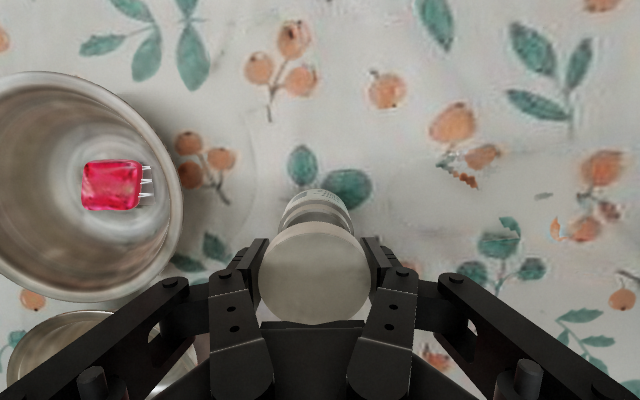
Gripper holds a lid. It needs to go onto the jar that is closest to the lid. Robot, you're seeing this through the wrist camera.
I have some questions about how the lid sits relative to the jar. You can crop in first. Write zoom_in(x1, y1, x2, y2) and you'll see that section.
zoom_in(190, 120, 390, 320)
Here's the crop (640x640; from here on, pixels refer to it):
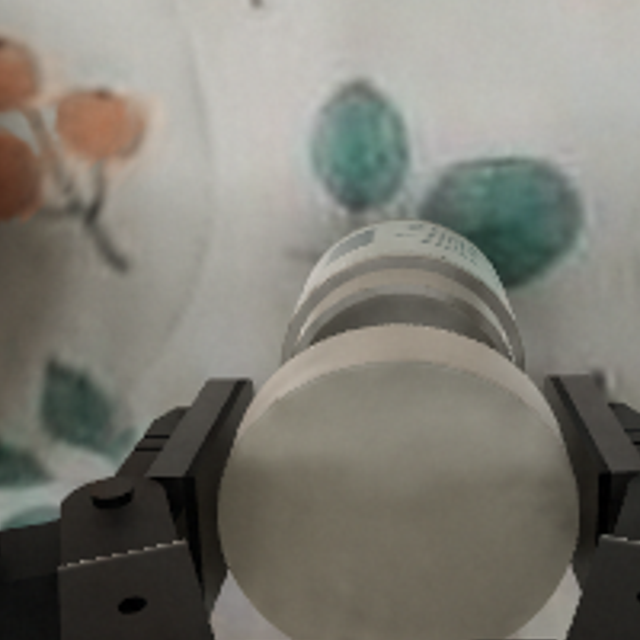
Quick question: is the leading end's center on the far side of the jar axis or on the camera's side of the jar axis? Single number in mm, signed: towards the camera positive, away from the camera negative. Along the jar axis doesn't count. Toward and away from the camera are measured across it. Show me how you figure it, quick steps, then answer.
Leading end at (399,478), jar at (401,396)
Gap along the axis ≈ 28.4 mm
Pushed straight on, it lands at (401,405)
Its miss has a component of 8.7 px away from the camera
Scale that way ≈ 5.12 px/mm
Offset = 8.7 / 5.12 = 1.7 mm
=> -1.7
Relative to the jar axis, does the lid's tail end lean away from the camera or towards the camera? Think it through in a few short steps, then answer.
If it were straight, the lid would be seen about 27° from end-on
It's seen about 32° from end-on
Its tail end leans 32 - 27 = 5° away from the camera, so its leading end points towards the camera
=> away
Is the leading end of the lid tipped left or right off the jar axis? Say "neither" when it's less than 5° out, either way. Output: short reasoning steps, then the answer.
Leading end at (399,478)
10 mm back along its center line: (398,516)
If it were straight, that would be at (398,511)
The difference has a component of 0.4 px right
At about 7.04 px/mm, that's 0.4 / 7.04 = 0.1 mm
Its tail end leans asin(0.1 / 10) = 1° that way, so its leading end points left
=> neither
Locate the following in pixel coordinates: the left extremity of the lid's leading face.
(232,474)
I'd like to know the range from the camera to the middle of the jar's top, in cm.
16.9 cm
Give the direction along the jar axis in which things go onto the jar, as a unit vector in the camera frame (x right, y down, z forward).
[0.00, -0.23, 0.97]
